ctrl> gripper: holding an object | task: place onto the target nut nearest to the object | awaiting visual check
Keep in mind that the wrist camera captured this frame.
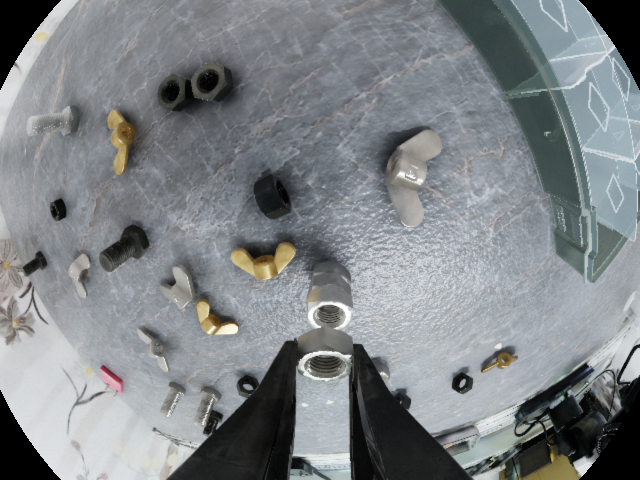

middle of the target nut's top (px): (328, 317)
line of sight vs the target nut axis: 42 degrees
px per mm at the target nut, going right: 1.9
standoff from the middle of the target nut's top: 21.1 mm
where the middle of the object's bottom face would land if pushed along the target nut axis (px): (326, 315)
